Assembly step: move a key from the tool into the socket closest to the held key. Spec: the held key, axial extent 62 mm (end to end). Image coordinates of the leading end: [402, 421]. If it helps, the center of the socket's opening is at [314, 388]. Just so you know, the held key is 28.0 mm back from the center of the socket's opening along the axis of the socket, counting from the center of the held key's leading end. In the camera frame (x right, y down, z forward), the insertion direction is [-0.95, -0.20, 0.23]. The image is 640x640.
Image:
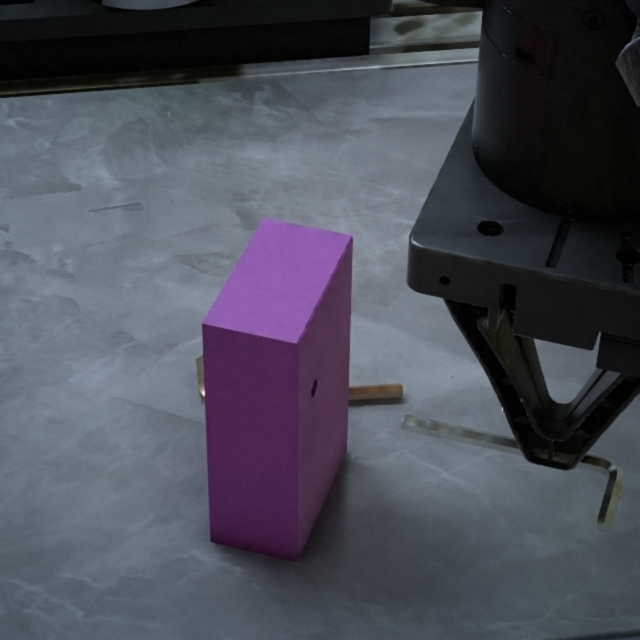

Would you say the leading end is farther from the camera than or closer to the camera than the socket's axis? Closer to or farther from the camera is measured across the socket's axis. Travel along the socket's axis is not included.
closer
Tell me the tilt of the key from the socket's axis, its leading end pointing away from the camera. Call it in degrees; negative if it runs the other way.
1
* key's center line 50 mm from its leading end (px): [582, 462]
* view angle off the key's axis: 79°
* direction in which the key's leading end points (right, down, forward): [-0.95, -0.20, 0.24]
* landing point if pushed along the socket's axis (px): [305, 400]
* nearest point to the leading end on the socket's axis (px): [409, 409]
